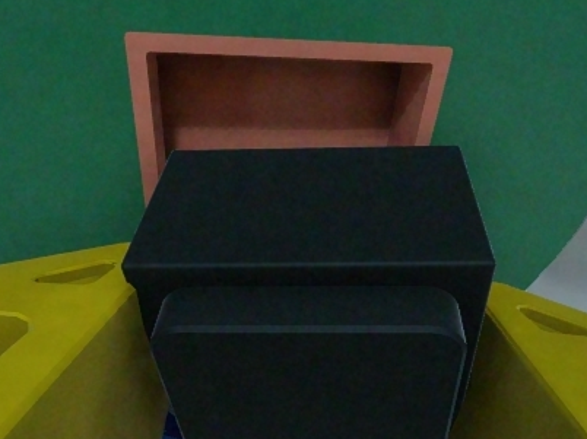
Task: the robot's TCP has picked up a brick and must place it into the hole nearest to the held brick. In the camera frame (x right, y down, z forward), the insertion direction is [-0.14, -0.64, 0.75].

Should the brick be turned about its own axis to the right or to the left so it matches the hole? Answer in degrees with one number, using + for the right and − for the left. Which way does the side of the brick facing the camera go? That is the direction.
8
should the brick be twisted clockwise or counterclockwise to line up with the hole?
clockwise
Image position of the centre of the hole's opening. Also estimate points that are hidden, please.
[287, 181]
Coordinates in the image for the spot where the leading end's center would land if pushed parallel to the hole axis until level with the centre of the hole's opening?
[307, 207]
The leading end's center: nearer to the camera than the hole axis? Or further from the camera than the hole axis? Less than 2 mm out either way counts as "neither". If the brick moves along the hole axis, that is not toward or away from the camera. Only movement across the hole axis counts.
Further
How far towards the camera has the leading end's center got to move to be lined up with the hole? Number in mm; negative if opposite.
4.9
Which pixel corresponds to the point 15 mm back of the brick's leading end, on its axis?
[314, 348]
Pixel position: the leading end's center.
[318, 256]
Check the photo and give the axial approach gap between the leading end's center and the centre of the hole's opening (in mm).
10.8
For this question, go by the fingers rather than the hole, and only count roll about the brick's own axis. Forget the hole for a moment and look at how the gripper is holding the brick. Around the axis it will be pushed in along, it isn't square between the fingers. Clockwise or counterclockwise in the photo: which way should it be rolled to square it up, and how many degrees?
clockwise, 7 degrees
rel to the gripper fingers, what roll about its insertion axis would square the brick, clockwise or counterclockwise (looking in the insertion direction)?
clockwise
